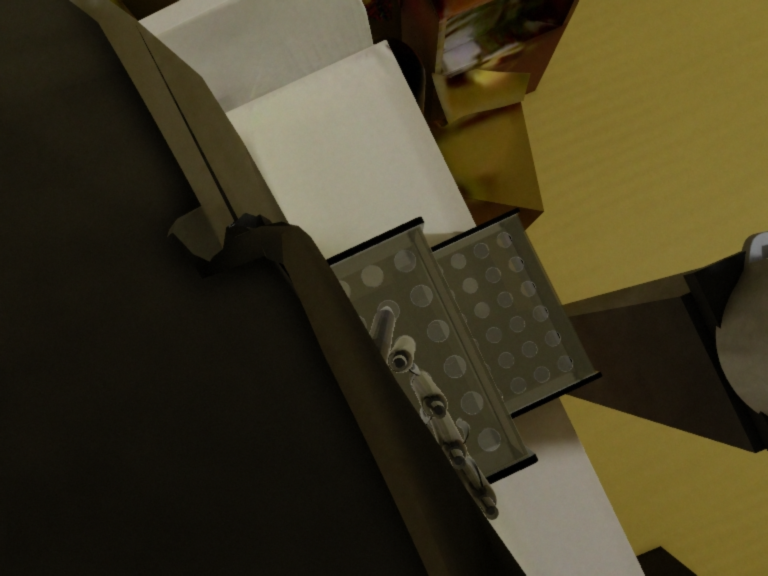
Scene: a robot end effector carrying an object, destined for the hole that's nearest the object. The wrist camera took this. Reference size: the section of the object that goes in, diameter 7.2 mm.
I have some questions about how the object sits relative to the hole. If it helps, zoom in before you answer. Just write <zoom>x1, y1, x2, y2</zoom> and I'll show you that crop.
<zoom>340, 250, 440, 350</zoom>
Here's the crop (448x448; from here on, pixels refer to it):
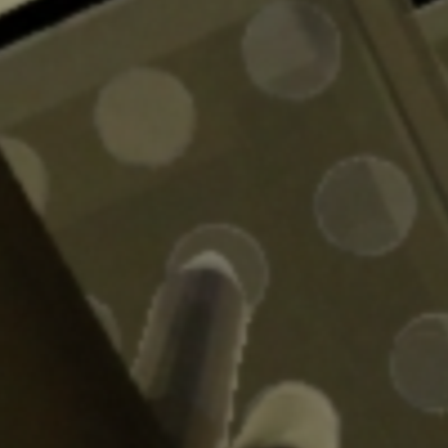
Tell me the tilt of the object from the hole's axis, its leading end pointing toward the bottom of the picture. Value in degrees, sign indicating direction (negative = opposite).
-22
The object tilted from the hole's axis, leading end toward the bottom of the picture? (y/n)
No
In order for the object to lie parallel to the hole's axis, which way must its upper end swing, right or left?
Right
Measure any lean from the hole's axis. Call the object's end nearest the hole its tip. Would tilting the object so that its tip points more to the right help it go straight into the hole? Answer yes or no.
no
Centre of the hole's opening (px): [217, 273]
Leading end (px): [211, 265]
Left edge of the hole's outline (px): [170, 273]
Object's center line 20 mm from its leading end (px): [197, 324]
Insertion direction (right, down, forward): [0.04, 0.10, 0.99]
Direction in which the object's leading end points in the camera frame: [0.08, -0.28, 0.96]
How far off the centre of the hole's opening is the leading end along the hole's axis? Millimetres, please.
Unclear when looking along the axis: roughly 0 to 19 mm. A look from the side would settle it.
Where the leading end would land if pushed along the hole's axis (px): [215, 270]
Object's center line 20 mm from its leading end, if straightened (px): [204, 253]
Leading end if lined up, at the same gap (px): [214, 268]
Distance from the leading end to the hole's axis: 0.4 mm
